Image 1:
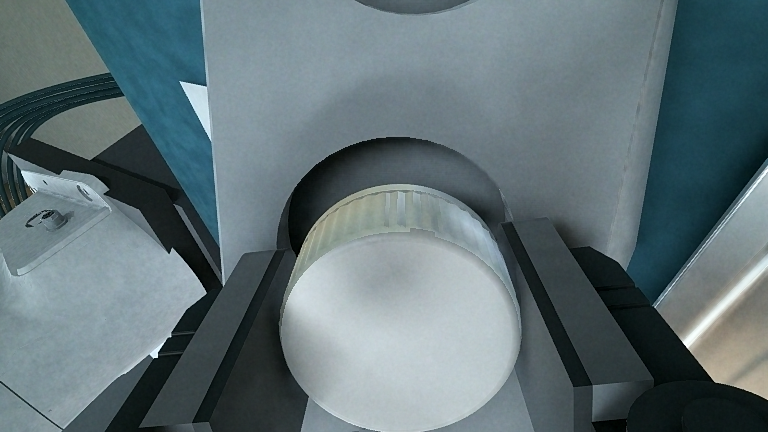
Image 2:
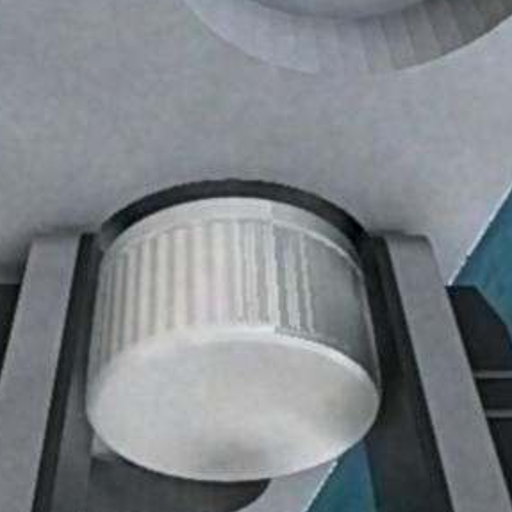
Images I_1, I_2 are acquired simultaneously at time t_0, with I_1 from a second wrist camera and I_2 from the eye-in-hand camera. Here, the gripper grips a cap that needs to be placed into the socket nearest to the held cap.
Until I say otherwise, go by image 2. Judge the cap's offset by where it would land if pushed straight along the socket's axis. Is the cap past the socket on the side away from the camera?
No
